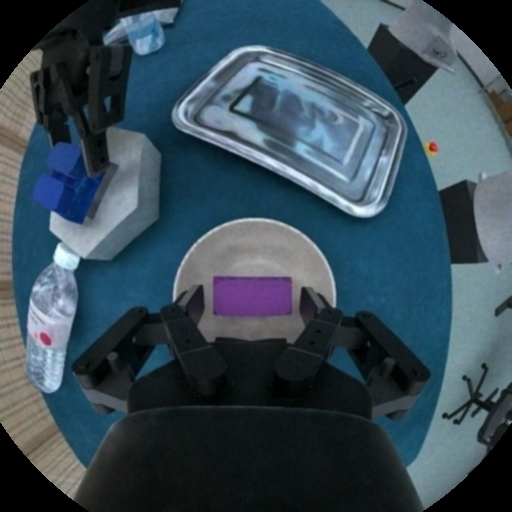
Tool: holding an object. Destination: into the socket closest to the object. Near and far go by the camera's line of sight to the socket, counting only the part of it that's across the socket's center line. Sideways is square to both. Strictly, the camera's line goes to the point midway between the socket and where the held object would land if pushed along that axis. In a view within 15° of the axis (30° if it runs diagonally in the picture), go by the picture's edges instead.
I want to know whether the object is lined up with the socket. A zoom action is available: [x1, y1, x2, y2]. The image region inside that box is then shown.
[20, 120, 170, 270]
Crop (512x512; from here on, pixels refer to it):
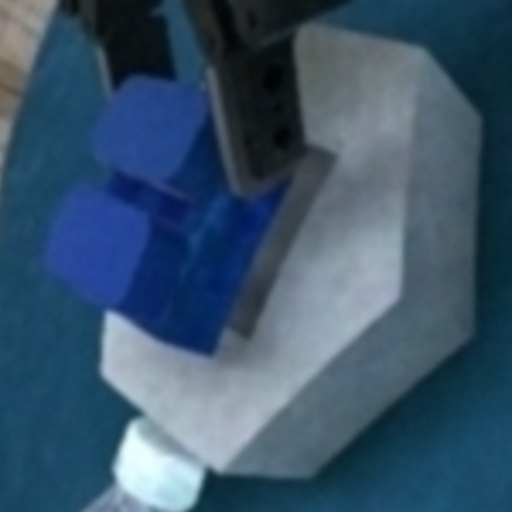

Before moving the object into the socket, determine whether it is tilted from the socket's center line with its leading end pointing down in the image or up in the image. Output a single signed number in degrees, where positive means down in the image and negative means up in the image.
1

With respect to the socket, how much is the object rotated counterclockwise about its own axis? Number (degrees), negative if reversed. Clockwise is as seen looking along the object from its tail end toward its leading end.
2

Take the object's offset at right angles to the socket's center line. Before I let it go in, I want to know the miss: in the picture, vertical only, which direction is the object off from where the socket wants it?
Down

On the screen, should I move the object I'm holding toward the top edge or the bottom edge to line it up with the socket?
top

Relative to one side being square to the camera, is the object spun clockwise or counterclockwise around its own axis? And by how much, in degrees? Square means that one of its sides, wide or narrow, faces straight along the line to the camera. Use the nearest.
counterclockwise, 2 deg
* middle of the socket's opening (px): [231, 216]
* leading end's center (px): [202, 226]
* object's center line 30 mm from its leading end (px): [132, 190]
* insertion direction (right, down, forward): [-0.01, 0.05, 1.00]
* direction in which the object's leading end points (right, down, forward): [-0.01, 0.07, 1.00]
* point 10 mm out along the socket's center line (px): [210, 205]
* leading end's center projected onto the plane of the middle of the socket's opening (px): [221, 235]
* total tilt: 1 deg
